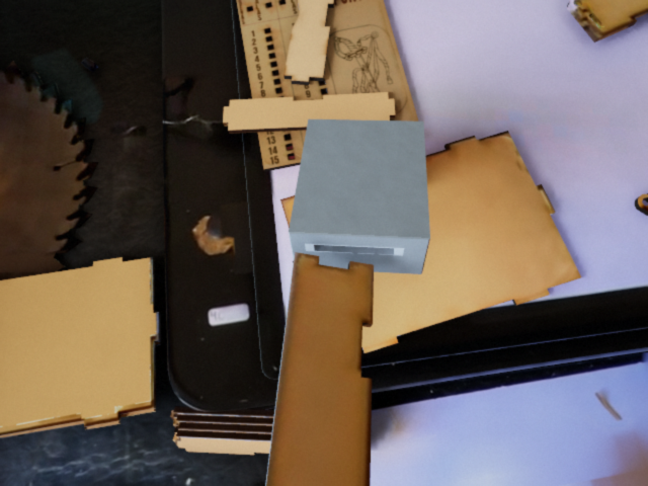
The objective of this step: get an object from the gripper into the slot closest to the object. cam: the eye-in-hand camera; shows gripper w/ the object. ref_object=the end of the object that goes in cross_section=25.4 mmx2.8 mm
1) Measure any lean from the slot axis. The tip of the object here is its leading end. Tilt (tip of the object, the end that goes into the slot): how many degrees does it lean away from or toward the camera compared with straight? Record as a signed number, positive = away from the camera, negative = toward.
-5°
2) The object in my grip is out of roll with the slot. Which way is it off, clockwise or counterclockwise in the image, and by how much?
Clockwise, by 14°.
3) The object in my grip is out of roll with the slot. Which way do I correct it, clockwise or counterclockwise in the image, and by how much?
Counterclockwise, by 14°.
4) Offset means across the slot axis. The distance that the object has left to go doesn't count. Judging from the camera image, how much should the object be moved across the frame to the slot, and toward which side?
6.1 mm toward the right
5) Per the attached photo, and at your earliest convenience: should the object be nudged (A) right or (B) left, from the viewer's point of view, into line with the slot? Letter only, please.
A
